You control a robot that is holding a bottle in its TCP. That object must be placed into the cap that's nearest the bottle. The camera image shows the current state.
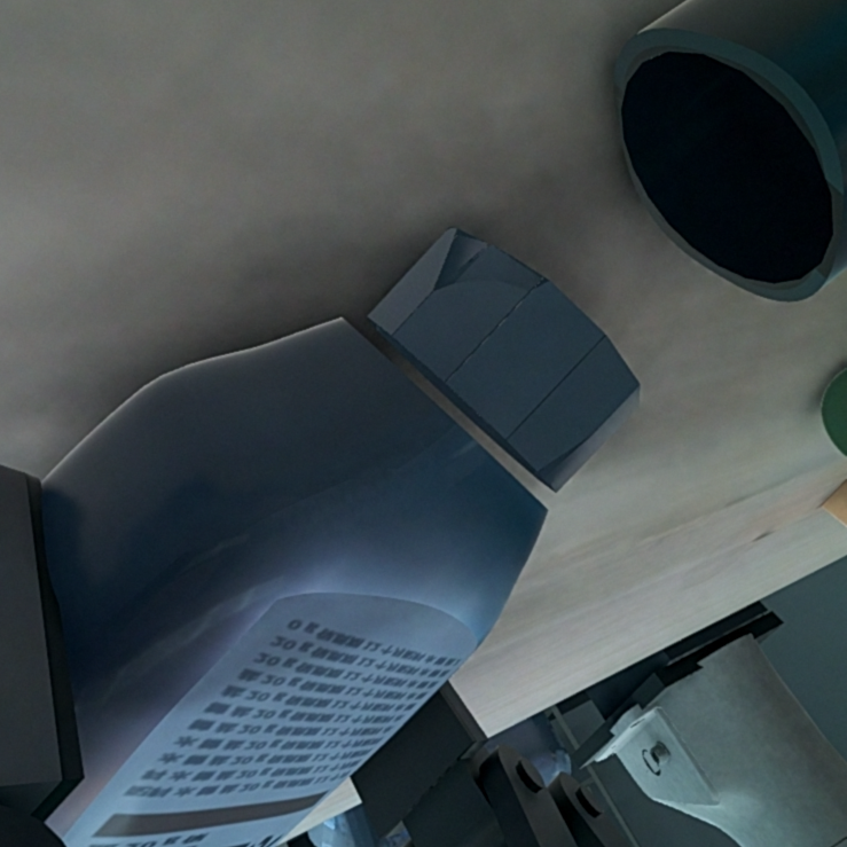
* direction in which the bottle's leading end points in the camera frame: [0.68, -0.73, -0.03]
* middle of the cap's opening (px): (712, 178)

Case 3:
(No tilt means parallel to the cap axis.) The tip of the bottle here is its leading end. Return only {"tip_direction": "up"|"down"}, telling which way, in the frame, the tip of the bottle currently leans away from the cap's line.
{"tip_direction": "up"}

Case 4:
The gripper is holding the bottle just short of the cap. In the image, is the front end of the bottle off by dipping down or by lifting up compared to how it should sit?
up
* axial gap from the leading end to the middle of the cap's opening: 29 mm
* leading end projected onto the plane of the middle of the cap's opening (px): (713, 182)

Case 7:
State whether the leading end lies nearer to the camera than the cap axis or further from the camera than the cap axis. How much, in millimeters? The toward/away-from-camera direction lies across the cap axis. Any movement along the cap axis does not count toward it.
0 mm
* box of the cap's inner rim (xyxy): [622, 51, 831, 282]

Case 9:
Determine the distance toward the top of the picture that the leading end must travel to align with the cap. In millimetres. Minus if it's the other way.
0

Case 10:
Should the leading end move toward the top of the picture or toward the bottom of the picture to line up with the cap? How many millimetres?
0 mm
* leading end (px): (537, 320)

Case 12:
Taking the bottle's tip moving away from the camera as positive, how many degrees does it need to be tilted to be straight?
-4°

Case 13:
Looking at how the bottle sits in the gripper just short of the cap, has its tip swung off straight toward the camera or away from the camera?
Its tip has swung 4° away from the camera.
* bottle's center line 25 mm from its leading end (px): (415, 451)
